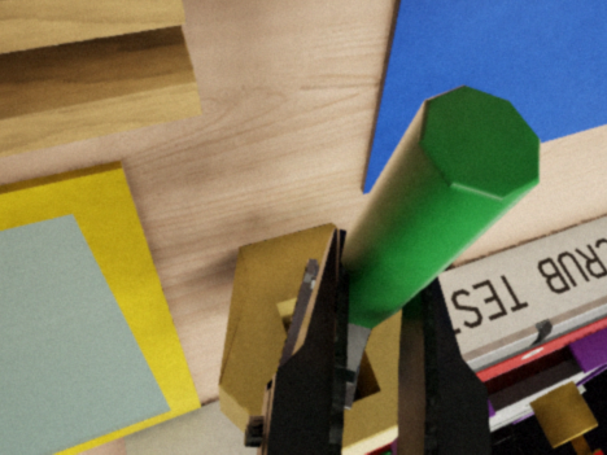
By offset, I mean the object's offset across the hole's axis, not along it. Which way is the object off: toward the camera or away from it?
Toward the camera, 6.4 mm.
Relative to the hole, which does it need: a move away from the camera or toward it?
away
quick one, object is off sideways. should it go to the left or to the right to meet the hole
to the right
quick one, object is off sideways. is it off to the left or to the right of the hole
to the left
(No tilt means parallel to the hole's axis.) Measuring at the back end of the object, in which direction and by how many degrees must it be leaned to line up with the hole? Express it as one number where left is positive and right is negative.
+6.8°
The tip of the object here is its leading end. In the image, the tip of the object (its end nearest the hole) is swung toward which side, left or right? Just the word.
left
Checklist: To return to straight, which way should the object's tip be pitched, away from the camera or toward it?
The tip should be pitched 4.5° toward the camera.
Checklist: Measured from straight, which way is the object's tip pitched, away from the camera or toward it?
The tip is pitched 4.5° away from the camera.
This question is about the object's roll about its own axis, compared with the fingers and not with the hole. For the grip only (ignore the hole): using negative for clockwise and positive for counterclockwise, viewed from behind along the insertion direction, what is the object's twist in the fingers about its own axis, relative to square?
-9.9°
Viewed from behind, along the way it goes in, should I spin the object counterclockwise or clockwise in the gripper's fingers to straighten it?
counterclockwise
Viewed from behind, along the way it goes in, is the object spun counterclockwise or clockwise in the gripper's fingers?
clockwise
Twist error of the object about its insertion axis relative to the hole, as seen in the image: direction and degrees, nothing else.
clockwise 32.6°
